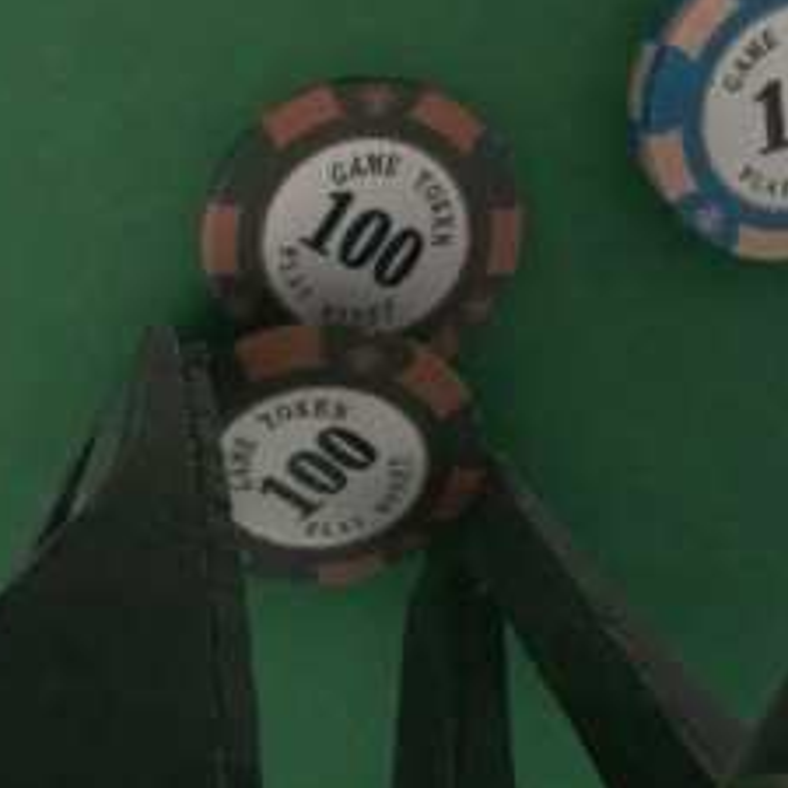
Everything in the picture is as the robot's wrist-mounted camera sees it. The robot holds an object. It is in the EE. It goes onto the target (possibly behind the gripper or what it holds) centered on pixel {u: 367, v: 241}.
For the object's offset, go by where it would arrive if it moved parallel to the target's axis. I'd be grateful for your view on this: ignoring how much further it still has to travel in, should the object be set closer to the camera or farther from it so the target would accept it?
closer
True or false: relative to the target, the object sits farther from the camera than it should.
True
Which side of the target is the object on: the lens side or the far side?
the far side
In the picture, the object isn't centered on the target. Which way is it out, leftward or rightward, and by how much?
Leftward, 14.4 mm
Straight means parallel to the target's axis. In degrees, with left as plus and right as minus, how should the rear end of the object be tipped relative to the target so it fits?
-9°
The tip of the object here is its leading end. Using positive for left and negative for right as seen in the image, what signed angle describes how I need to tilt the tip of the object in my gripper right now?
9°
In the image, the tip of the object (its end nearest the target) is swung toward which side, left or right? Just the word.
right
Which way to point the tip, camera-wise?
Away from the camera.
